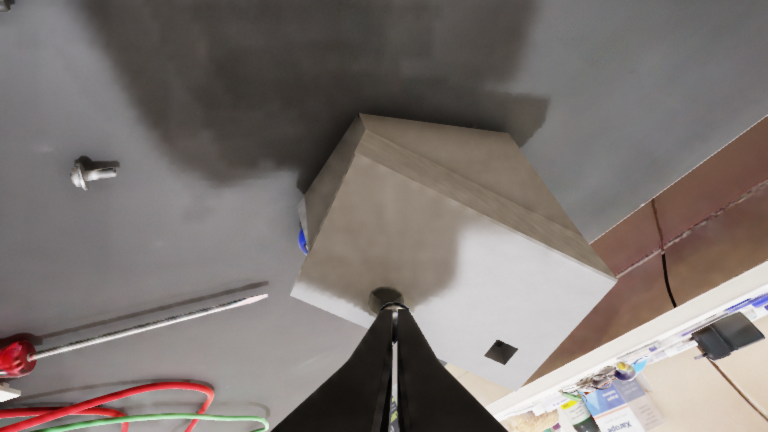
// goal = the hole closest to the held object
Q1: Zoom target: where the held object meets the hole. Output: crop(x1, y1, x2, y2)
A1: crop(340, 260, 440, 360)
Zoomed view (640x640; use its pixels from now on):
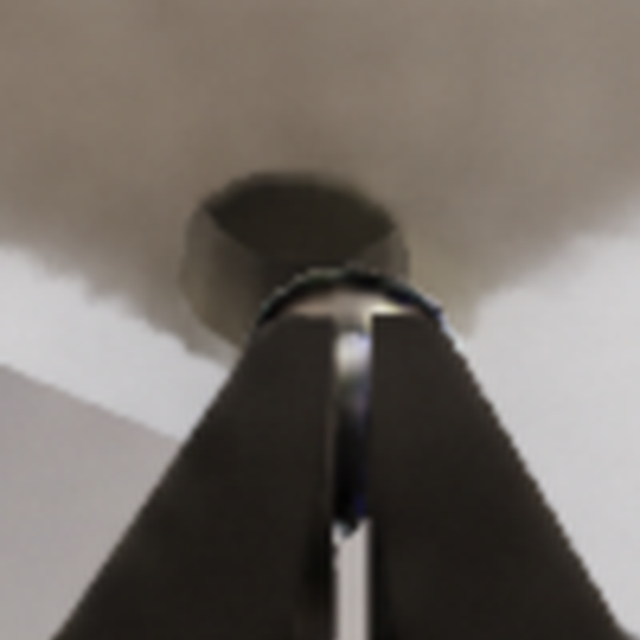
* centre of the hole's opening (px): (292, 268)
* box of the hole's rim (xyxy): [176, 170, 409, 362]
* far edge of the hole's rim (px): (284, 362)
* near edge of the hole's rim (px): (300, 170)
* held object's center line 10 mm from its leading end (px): (342, 487)
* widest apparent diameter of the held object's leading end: 216 px
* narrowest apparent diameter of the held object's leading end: 174 px
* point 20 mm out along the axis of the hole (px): (258, 579)
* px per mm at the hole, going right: 21.4
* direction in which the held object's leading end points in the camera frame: [0.08, -0.40, 0.91]
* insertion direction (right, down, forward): [0.07, -0.42, 0.90]
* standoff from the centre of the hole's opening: 2 mm
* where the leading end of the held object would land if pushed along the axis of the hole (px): (356, 316)

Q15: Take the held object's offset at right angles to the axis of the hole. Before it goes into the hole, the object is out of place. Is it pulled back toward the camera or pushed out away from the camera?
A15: Pushed out

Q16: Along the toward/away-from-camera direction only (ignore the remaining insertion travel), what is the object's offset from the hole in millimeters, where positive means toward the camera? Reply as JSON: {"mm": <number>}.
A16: {"mm": -2}

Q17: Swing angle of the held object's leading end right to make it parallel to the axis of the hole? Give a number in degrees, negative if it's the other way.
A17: -0.4

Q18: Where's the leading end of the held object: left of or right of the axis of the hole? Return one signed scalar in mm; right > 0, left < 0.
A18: +3

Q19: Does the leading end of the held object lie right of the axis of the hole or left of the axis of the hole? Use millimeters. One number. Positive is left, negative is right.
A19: -3
